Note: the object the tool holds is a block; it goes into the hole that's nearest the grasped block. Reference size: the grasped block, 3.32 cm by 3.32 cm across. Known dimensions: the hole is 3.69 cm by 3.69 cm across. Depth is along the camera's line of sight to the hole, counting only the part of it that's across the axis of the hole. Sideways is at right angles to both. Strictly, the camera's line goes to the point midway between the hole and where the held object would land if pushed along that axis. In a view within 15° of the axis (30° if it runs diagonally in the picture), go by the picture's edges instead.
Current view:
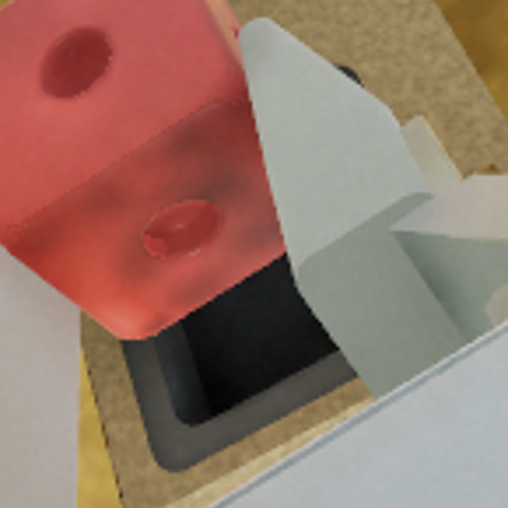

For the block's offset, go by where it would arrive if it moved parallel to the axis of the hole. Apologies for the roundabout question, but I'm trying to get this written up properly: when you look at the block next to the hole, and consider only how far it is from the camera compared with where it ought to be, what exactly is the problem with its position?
It's too far from the camera

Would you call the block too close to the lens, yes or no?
No

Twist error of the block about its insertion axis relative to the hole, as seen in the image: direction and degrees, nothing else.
counterclockwise 3°
